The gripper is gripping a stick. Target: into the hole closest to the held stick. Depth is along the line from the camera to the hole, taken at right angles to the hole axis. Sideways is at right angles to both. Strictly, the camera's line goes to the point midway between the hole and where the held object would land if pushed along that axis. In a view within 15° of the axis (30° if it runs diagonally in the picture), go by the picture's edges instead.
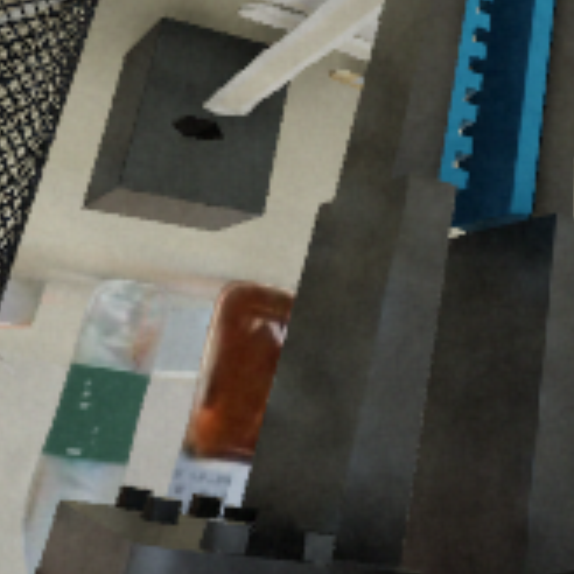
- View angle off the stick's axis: 21.2°
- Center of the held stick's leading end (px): [222, 109]

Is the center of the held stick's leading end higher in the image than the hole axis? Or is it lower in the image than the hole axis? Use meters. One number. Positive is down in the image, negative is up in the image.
-0.0009
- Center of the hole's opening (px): [198, 128]

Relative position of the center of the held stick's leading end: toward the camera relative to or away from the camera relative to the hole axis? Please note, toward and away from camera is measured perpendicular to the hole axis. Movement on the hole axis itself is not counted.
Away

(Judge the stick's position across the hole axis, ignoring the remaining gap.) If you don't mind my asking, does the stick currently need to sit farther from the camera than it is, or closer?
closer
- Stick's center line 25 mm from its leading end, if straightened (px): [257, 88]
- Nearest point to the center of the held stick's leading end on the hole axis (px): [200, 127]
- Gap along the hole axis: 0.0012 m
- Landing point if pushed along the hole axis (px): [221, 110]

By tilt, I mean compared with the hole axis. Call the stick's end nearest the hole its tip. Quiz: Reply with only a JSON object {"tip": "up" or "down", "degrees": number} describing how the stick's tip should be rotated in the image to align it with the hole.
{"tip": "up", "degrees": 2.1}

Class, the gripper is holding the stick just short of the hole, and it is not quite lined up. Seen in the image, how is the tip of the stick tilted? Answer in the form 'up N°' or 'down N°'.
down 2.1°
